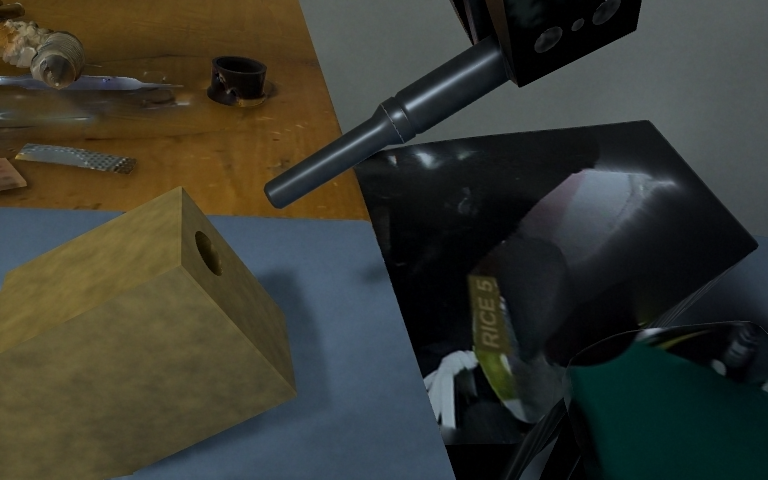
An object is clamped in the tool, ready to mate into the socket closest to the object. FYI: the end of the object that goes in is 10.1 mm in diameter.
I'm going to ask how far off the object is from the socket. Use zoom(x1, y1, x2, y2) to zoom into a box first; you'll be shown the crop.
zoom(120, 0, 450, 330)
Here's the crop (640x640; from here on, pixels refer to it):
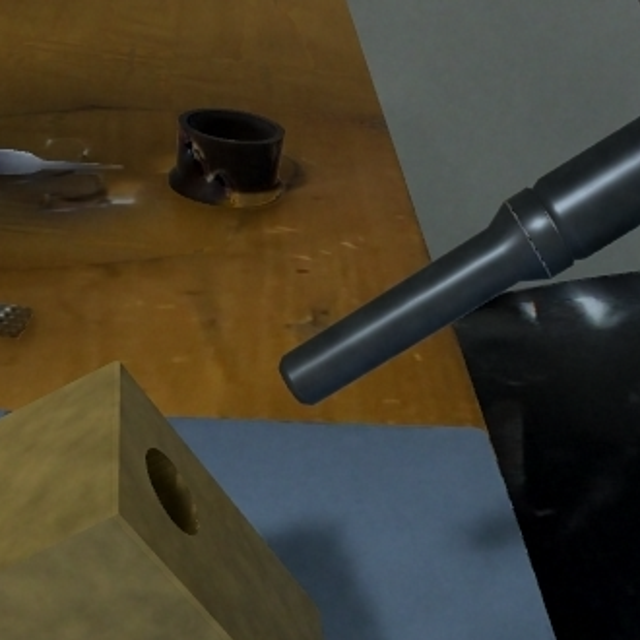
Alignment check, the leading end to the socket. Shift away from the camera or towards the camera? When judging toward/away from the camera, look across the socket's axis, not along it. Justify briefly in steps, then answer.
Leading end at (291, 385), socket at (172, 491)
Gap along the axis ≈ 17.2 mm
Pushed straight in, it lands at (157, 450)
Its miss has a component of 5.4 px away from the camera
Scale that way ≈ 2.85 px/mm
Offset = 5.4 / 2.85 = 1.9 mm
So: towards
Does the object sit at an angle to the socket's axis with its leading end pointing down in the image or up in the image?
down
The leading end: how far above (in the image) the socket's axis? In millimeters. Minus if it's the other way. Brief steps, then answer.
Leading end at (291, 385), socket at (172, 491)
Gap along the axis ≈ 17.2 mm
Pushed straight in, it lands at (157, 450)
Its miss has a component of 43.2 px up in the image
Scale that way ≈ 8.89 px/mm
Offset = 43.2 / 8.89 = 4.9 mm
So: 4.9
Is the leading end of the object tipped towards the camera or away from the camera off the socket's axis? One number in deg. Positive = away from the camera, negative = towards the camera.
-1
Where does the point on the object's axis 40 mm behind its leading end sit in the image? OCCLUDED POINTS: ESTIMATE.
(596, 197)
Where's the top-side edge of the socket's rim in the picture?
(149, 447)
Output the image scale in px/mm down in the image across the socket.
8.9
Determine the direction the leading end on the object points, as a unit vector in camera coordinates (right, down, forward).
[-0.86, 0.51, 0.08]
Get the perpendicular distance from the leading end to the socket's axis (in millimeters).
5.2 mm
